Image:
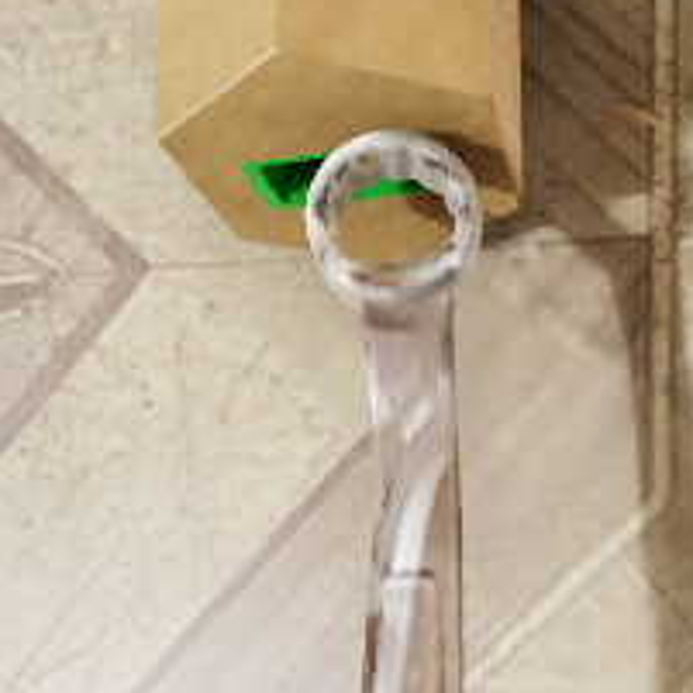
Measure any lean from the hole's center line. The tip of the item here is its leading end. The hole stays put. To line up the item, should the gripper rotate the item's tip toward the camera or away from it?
Rotate the tip 4° away from the camera.
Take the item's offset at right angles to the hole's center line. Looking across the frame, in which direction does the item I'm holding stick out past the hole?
To the right.
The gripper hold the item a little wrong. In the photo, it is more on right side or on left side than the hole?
Right side
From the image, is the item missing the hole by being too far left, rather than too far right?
No
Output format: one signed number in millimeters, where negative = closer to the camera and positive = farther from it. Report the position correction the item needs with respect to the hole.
10.1
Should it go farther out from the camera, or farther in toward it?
Farther out from the camera, 10.1 mm.
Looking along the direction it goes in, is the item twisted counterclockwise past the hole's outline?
No.
